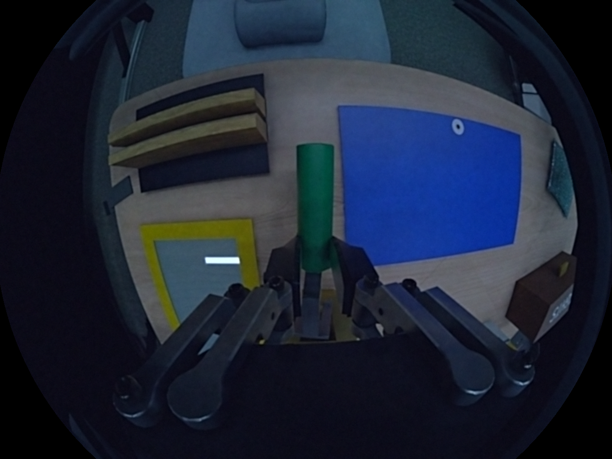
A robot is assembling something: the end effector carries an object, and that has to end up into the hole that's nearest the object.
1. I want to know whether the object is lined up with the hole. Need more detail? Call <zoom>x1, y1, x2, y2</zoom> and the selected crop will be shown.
<zoom>170, 149, 480, 459</zoom>
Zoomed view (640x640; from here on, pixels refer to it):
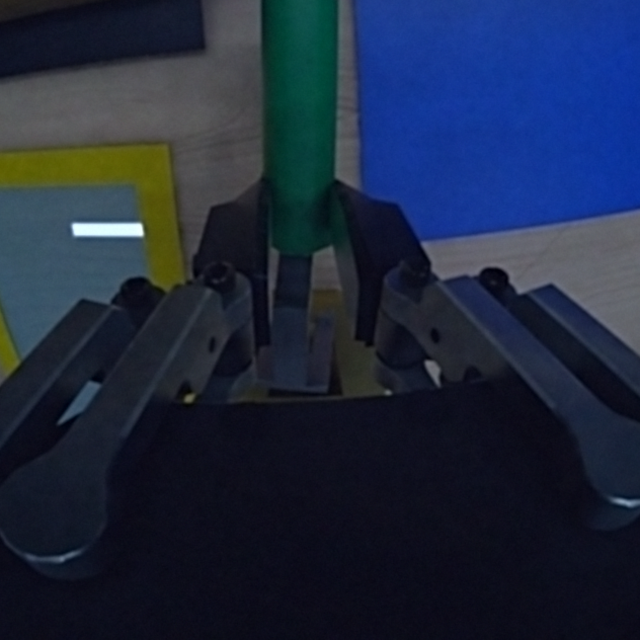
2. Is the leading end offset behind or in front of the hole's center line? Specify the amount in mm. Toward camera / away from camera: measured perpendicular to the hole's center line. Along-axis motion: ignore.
In front, 3.5 mm
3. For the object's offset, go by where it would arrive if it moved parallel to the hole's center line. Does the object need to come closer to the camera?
No.
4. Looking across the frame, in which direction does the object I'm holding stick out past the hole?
To the left.
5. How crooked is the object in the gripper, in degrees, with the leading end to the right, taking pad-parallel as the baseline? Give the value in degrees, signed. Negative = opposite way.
0
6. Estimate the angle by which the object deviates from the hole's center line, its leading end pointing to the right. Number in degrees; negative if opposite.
0
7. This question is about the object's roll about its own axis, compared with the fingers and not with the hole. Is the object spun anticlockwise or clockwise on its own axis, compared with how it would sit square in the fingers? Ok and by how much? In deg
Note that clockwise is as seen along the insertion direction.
Clockwise, 9 degrees
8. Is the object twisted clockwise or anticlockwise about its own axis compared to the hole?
Clockwise
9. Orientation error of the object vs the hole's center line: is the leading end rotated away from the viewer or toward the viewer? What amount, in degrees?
Away, 2 degrees
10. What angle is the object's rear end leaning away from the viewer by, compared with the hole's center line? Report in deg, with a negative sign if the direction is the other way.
-2
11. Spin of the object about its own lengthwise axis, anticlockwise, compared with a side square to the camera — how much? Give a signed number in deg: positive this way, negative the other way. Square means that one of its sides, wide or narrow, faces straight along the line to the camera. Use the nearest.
-6
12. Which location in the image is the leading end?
(297, 348)
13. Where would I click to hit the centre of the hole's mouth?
(302, 357)
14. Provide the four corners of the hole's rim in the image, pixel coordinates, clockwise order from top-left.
(268, 323), (330, 323), (343, 395), (266, 397)
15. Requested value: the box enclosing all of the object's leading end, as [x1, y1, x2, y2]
[251, 311, 334, 393]
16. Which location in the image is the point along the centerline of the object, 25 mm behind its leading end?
(298, 290)
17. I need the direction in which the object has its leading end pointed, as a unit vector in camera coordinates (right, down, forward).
[0.00, 0.95, 0.31]
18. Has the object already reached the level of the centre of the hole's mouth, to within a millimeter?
No
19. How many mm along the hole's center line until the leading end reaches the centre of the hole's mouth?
6.9 mm
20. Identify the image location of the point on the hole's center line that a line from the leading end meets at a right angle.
(302, 342)
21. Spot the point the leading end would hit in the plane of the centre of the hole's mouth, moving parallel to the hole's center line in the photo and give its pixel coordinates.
(296, 363)
